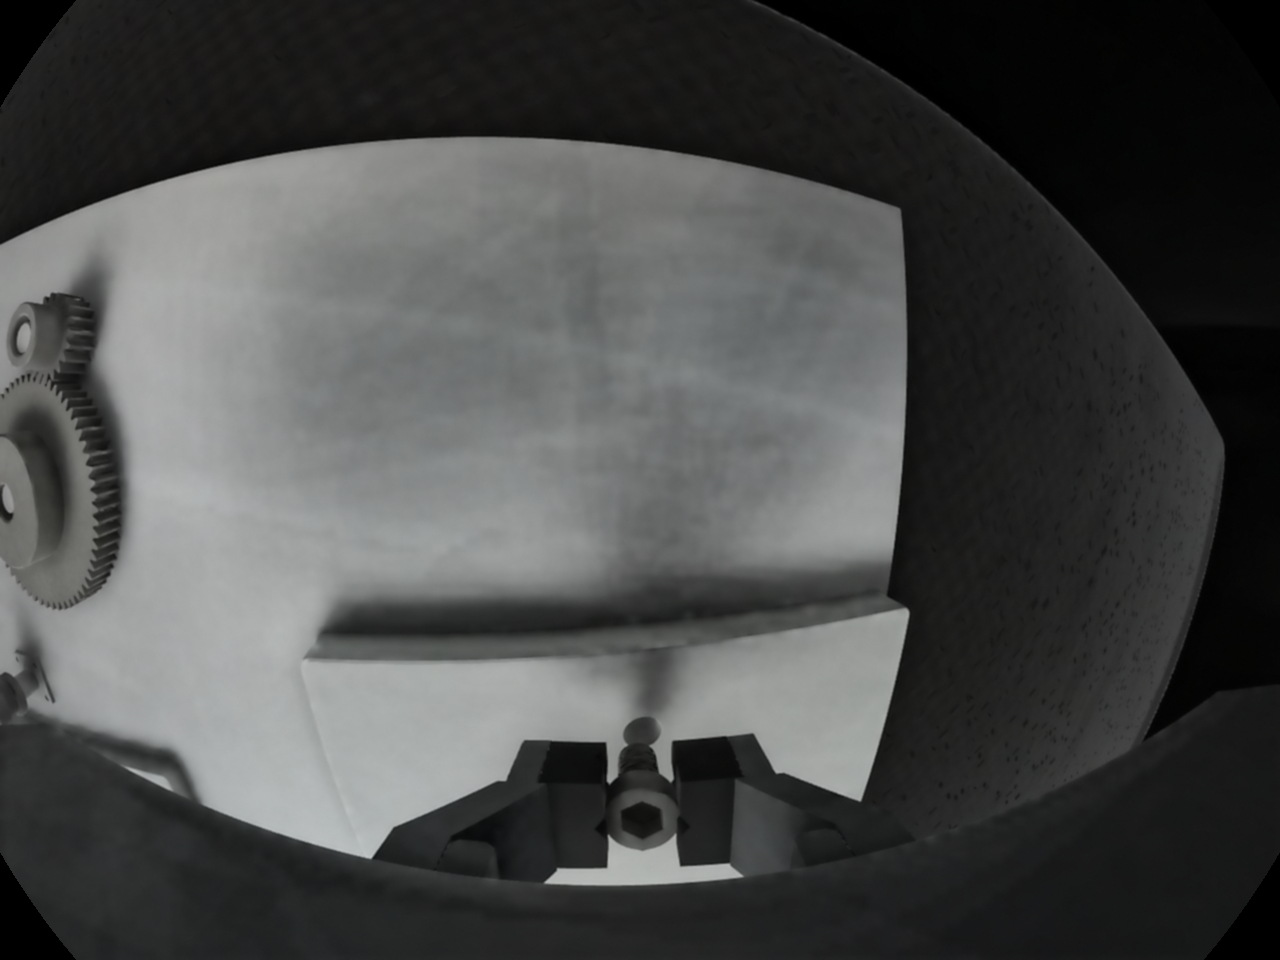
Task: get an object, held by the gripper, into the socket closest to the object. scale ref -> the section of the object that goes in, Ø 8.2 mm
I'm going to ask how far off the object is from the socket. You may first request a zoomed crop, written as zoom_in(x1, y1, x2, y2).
zoom_in(540, 700, 740, 900)
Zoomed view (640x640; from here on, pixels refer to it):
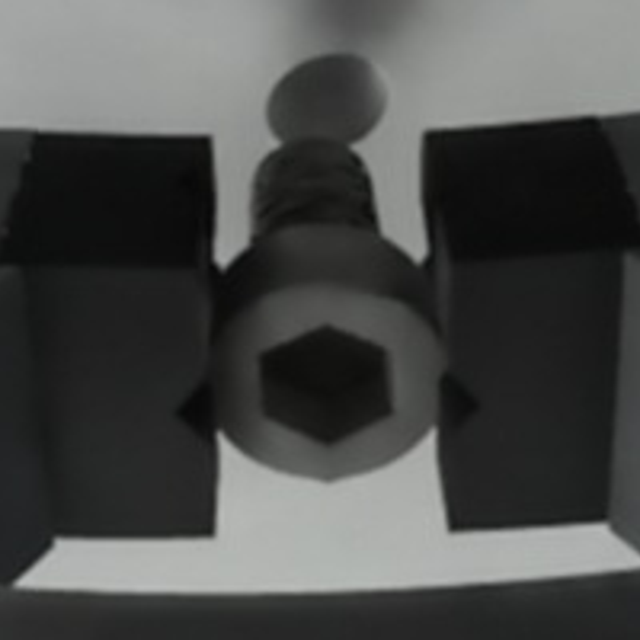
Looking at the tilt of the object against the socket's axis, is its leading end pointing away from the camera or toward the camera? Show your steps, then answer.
Leading end at [311, 189]
20 mm back along its center line: [321, 317]
If it were straight, that would be at [394, 391]
The difference has a component of 78.7 px toward the camera
At about 11.16 px/mm, that's 78.7 / 11.16 = 7.1 mm
Its back end leans asin(7.1 / 20) = 21° that way, so its leading end points away from the camera
Answer: Away
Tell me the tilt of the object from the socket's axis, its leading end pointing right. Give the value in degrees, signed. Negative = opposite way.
6
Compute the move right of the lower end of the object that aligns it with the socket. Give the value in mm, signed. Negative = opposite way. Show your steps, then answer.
Leading end at [311, 189], socket at [329, 104]
Gap along the axis ≈ 8.9 mm
Pushed straight in, it lands at [281, 113]
Its miss has a component of 47.7 px left
Scale that way ≈ 13.87 px/mm
Offset = 47.7 / 13.87 = 3.4 mm
Answer: 3.4
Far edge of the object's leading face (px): [330, 239]
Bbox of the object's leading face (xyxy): [249, 133, 373, 242]
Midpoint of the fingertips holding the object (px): [319, 223]
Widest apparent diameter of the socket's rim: 124 px
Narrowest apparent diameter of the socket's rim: 92 px
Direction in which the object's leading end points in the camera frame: [-0.03, 0.16, 0.99]
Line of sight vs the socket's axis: 40°
